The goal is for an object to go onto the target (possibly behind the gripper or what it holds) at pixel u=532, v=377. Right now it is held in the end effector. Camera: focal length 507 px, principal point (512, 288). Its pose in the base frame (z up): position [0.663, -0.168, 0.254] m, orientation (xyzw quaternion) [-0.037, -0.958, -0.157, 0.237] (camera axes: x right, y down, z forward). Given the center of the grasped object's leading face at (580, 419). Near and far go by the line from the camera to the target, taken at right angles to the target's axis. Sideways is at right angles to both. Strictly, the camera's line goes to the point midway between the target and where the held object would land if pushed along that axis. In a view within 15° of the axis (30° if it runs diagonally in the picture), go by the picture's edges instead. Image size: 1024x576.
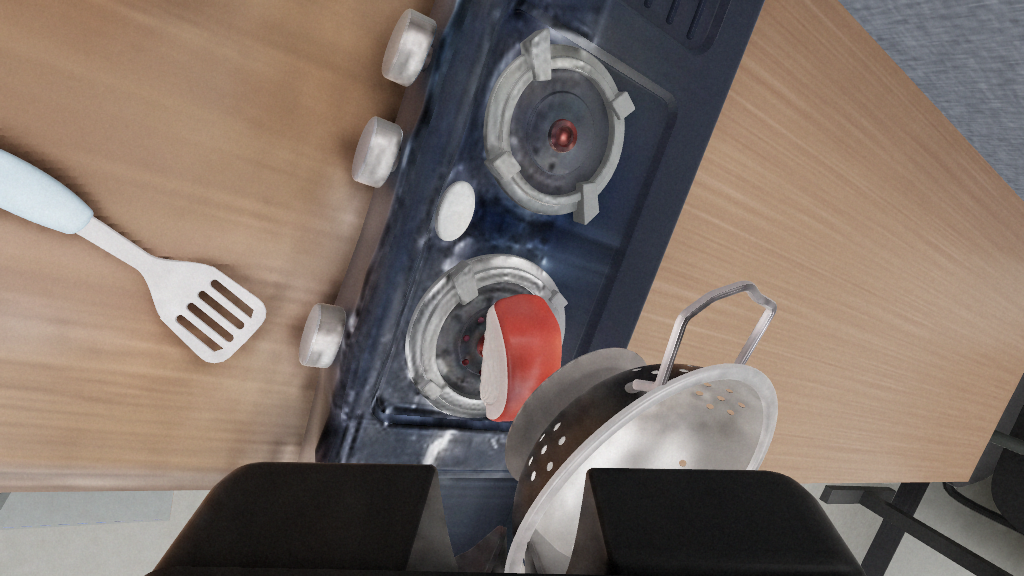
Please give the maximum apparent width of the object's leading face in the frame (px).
174 px

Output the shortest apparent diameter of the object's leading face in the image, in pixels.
99 px

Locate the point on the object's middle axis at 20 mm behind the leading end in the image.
(616, 460)

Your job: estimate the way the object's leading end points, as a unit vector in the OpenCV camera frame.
[-0.47, -0.47, 0.75]

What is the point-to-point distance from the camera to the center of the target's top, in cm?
21.7 cm

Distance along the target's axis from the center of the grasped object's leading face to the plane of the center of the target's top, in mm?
40.2 mm

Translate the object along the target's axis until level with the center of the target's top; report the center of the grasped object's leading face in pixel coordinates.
(524, 370)

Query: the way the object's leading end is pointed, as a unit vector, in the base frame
[0.02, -0.20, -0.98]

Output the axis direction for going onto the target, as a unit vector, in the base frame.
[0.00, 0.00, -1.00]

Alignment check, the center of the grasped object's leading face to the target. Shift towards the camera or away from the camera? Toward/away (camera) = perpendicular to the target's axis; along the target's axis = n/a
Away

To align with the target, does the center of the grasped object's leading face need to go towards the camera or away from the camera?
Away

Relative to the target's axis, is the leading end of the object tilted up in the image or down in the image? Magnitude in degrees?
Up, 7°

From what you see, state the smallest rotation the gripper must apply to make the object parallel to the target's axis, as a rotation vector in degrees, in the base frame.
[12, 1, 0]

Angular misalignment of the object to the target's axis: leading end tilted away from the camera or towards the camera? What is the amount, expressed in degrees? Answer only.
Towards, 9°

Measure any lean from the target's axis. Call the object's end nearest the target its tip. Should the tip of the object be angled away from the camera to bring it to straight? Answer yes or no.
yes
